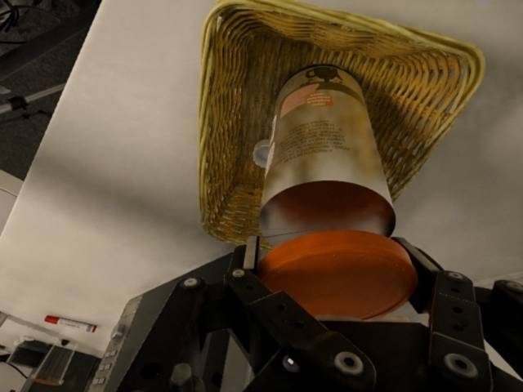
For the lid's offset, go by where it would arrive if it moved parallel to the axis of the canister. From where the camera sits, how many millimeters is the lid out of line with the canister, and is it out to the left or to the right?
1.5 mm, to the right

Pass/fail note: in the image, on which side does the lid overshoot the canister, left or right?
Right

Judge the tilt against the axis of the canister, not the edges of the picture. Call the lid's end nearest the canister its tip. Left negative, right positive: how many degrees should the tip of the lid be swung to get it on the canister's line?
6.8°

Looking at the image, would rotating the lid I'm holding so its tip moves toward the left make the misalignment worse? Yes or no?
Yes

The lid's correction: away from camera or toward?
Toward the camera.

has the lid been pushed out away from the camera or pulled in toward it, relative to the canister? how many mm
pushed out away from the camera, 7.3 mm

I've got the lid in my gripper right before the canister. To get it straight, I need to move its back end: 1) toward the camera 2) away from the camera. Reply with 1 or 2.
2

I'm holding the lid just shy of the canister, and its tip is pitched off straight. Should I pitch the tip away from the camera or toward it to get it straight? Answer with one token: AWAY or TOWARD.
TOWARD
